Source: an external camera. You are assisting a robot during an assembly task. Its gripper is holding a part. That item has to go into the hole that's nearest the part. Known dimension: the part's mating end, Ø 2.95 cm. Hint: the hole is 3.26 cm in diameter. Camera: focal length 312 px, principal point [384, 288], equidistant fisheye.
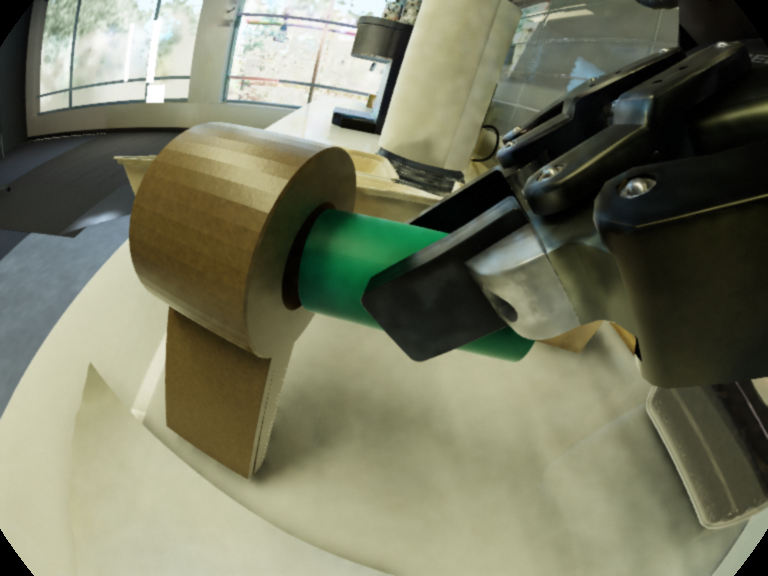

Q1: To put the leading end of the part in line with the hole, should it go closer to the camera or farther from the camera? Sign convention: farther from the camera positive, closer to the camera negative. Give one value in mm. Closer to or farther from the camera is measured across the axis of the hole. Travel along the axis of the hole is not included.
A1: 0
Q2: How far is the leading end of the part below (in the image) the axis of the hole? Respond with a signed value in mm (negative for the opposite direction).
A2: 0
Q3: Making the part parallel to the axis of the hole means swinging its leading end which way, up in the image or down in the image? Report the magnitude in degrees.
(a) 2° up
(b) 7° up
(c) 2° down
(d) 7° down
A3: b
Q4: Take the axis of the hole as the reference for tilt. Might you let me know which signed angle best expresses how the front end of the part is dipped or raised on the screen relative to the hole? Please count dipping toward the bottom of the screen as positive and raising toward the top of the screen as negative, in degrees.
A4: +7°
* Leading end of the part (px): [320, 259]
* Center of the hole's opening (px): [312, 257]
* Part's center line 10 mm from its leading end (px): [353, 267]
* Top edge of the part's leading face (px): [333, 210]
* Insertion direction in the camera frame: [-0.93, -0.36, 0.09]
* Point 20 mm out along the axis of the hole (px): [377, 282]
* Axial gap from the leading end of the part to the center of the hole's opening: 3 mm
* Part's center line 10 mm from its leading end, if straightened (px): [352, 272]
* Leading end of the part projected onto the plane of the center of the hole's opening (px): [312, 256]
